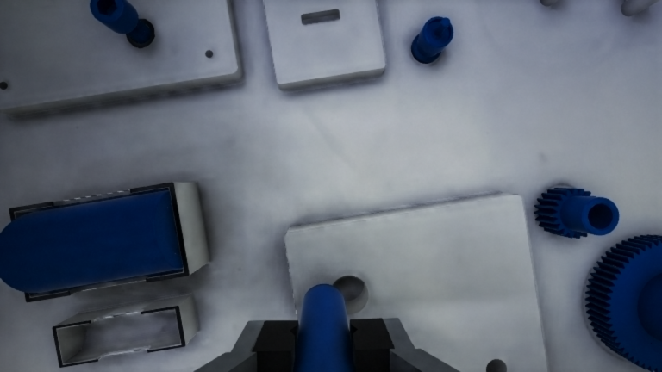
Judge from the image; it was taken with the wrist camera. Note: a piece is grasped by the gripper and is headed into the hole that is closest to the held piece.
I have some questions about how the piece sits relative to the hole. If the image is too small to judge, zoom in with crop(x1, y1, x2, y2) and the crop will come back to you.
crop(270, 202, 440, 372)
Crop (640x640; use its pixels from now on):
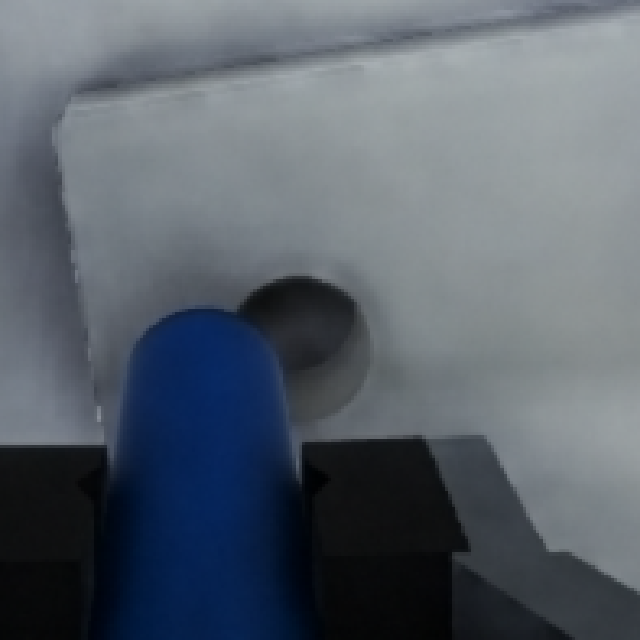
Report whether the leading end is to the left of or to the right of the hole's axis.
left
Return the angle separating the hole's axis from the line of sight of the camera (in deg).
23°
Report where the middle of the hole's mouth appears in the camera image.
[298, 350]
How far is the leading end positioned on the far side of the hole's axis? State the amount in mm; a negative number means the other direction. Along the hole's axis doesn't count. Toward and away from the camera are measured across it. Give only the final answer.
-3.4
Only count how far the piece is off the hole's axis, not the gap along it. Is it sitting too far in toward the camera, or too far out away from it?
Too far in toward the camera
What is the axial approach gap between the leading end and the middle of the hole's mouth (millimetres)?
13.0 mm
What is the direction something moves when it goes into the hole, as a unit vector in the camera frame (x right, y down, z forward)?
[-0.02, -0.02, 1.00]
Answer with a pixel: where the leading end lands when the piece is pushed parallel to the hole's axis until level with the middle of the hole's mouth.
[204, 329]
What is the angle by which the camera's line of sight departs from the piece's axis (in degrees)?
28°
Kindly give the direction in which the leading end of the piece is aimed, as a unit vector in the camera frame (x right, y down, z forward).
[-0.03, -0.08, 1.00]
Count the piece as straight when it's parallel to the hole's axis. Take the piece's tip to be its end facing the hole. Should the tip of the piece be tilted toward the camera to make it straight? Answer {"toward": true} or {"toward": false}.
{"toward": false}
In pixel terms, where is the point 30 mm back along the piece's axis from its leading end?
[204, 596]
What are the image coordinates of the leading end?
[203, 381]
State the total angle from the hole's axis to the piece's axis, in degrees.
4°
